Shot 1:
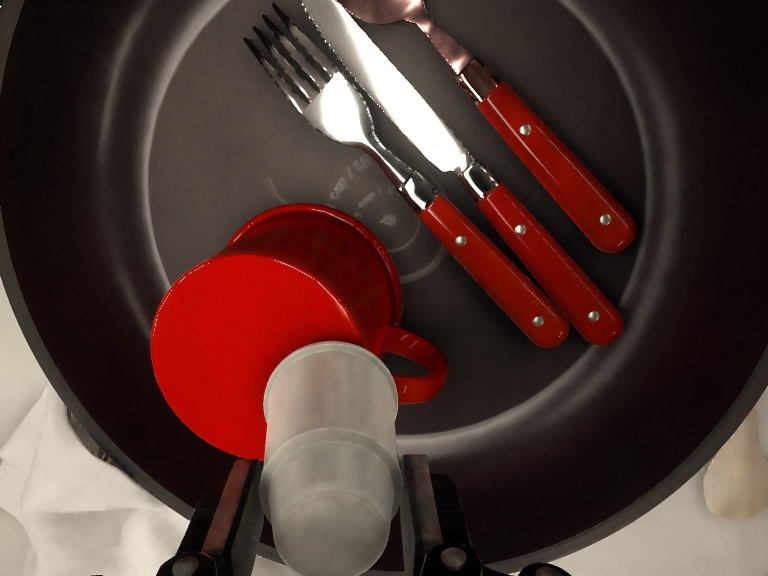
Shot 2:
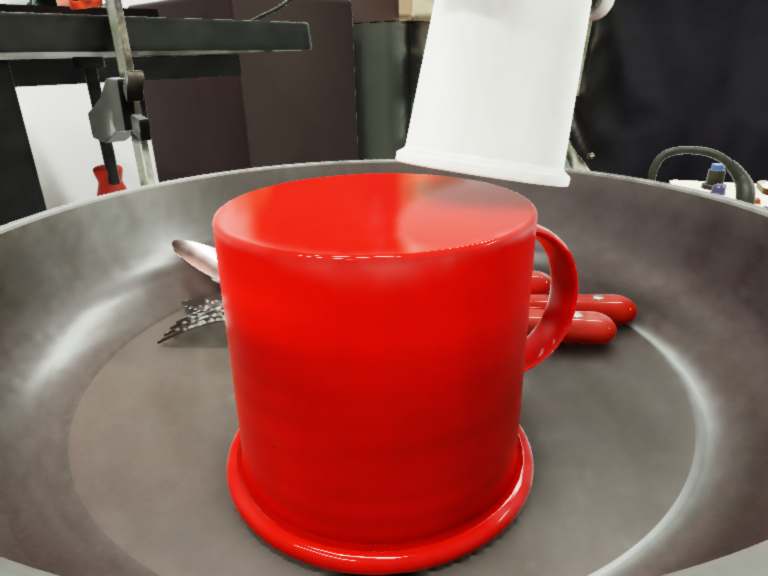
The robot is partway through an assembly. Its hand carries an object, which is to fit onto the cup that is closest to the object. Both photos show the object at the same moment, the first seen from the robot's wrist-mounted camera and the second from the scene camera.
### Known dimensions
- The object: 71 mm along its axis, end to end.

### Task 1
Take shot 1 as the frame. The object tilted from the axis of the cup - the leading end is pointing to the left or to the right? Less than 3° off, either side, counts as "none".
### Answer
Left
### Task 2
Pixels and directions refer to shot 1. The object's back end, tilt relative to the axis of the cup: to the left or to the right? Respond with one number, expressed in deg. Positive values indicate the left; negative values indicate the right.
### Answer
-12
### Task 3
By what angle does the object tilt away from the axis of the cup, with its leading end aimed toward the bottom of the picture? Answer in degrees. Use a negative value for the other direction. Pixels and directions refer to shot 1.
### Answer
0
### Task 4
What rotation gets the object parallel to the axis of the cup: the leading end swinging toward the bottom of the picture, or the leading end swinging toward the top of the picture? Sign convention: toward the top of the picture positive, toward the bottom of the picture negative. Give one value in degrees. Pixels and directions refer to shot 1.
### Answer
0
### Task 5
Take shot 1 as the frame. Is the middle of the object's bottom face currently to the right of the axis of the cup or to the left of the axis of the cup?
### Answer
Right
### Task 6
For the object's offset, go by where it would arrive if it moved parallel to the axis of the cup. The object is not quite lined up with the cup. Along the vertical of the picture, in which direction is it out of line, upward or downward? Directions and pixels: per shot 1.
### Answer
Downward
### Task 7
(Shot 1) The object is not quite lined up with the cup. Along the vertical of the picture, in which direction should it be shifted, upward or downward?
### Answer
Upward
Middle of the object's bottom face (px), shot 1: [331, 402]
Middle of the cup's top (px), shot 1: [256, 363]
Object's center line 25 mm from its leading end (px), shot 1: [331, 440]
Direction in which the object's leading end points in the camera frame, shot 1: [-0.08, -0.29, 0.95]
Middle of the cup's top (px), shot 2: [375, 203]
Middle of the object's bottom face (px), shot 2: [480, 173]
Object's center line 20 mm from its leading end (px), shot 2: [494, 96]
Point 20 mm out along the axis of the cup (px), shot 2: [373, 123]
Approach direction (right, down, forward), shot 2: [0.02, 0.92, 0.39]
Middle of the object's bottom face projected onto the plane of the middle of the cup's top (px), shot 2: [479, 191]
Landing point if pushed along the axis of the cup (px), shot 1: [334, 395]
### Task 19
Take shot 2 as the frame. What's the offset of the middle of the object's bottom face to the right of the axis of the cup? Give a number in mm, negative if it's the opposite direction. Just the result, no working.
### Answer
27.5
